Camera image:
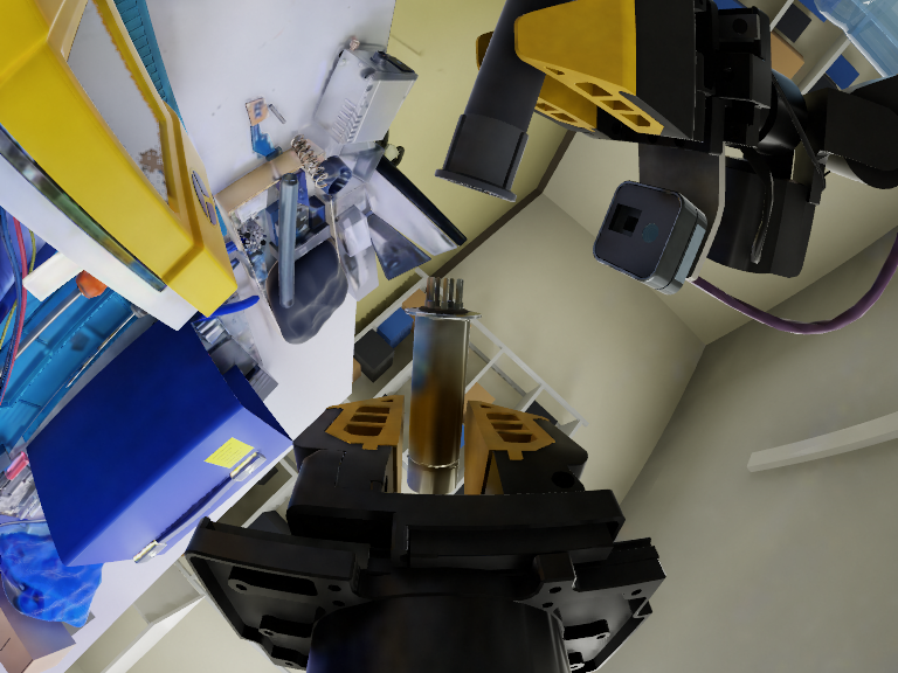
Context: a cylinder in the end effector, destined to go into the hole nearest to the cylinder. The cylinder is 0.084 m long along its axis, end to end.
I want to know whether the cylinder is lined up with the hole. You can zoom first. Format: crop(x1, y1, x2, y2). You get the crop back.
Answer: crop(280, 150, 590, 460)
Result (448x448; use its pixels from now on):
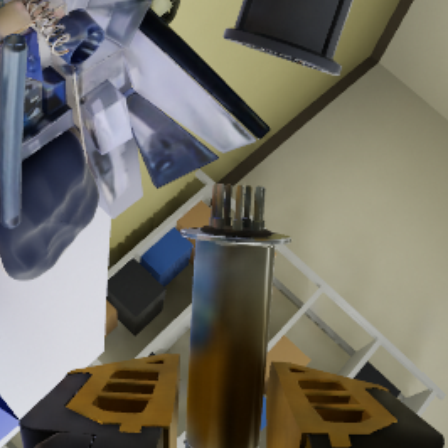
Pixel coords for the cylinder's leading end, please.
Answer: [239, 184]
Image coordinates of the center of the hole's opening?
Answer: [281, 56]
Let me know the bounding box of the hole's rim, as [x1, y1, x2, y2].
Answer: [239, 42, 322, 70]
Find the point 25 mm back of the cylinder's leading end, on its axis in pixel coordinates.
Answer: [233, 280]
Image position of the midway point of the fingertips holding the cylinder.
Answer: [223, 380]
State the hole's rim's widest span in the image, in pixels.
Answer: 87
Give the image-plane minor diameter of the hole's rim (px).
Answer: 3
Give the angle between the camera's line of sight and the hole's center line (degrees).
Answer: 88
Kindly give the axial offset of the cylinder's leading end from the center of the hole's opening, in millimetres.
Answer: 34
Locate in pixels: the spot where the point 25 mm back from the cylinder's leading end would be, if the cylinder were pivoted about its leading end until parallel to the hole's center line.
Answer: [211, 271]
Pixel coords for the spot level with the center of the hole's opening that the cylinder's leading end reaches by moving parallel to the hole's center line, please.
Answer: [283, 57]
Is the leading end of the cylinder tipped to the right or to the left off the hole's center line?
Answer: Left
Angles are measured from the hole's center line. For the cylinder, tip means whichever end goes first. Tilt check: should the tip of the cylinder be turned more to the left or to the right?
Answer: right
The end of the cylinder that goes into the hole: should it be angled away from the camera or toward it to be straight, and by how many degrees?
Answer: Toward the camera, 12°
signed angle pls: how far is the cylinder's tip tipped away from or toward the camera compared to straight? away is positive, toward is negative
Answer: +12°
